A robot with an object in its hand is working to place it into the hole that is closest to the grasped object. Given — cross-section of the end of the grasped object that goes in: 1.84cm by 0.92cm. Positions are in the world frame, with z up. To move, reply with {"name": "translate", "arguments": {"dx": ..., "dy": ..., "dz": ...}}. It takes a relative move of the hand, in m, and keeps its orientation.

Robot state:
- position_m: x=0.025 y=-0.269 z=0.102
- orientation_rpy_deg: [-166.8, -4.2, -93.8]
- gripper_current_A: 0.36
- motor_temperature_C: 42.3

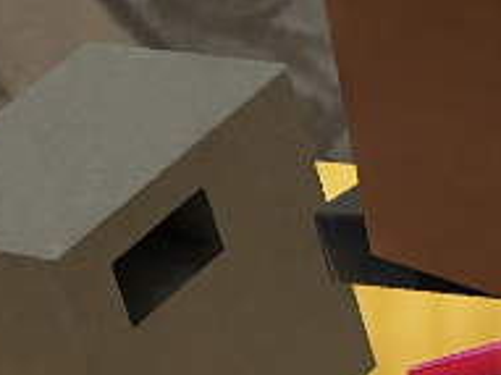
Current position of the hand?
x=0.025 y=-0.269 z=0.102
